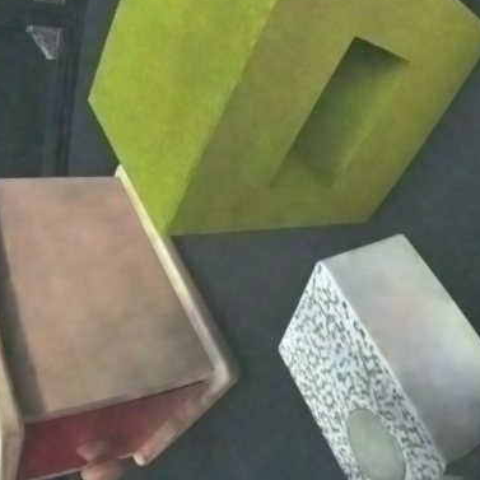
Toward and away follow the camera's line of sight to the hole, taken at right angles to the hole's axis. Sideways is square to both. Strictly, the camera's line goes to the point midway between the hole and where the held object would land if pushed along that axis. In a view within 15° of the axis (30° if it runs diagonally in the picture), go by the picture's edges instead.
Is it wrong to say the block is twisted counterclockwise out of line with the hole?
No

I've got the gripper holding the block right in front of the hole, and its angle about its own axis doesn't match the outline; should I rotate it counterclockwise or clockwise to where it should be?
Rotate it 19° clockwise.

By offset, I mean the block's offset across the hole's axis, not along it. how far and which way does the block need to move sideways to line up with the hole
27.2 mm right

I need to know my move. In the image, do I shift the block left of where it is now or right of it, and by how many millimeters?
Right of it, 27.2 mm

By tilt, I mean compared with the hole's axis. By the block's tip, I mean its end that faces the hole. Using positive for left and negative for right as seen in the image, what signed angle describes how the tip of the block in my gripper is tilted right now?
-3°

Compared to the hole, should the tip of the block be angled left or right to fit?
Left.

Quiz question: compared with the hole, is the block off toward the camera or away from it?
Away from it

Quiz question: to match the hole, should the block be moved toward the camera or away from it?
Toward it

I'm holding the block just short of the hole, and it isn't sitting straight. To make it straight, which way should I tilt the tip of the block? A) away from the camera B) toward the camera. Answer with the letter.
B
